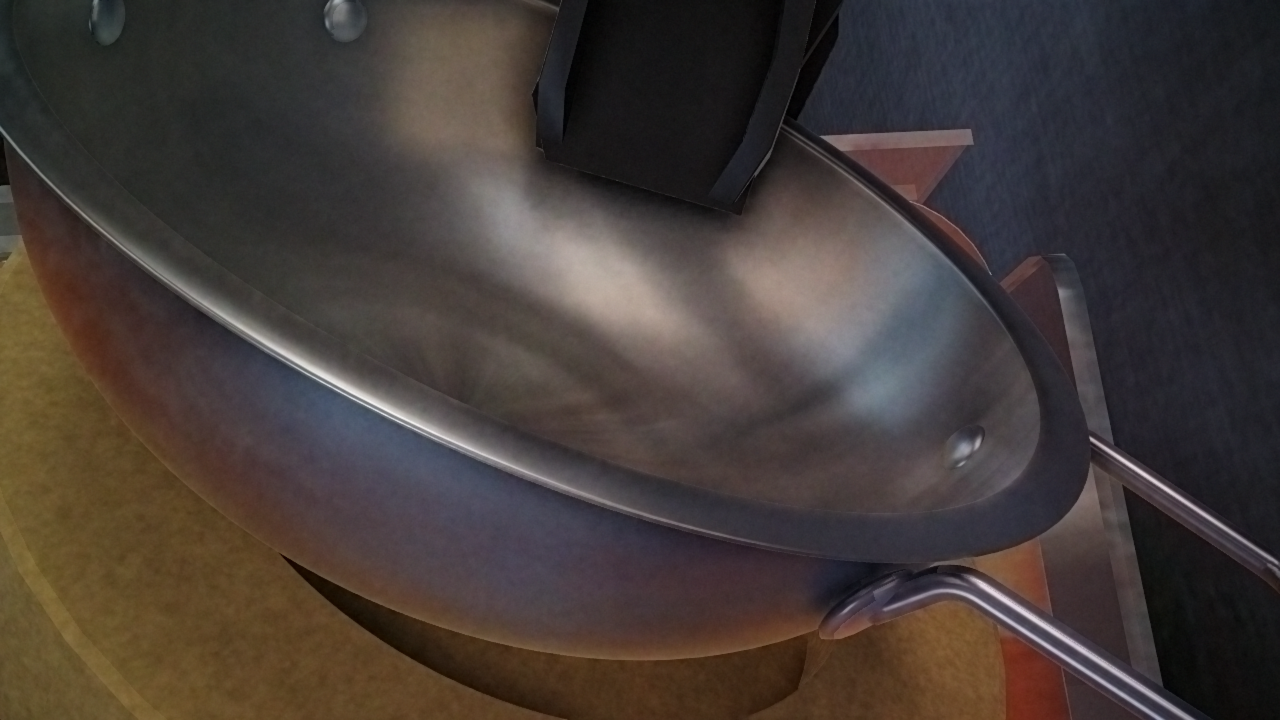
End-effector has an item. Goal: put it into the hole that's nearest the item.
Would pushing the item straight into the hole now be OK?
No. Swing the item's rear end 5° toward the camera, pivoting on its leading end. Shift the item 9.6 mm right and 28.3 mm away from the camera. Then guide it straight in.
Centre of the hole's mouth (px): (548, 444)
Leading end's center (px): (452, 431)
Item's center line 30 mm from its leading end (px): (577, 158)
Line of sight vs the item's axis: 58°
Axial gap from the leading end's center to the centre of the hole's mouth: 16.5 mm
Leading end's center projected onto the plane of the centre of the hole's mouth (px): (394, 549)
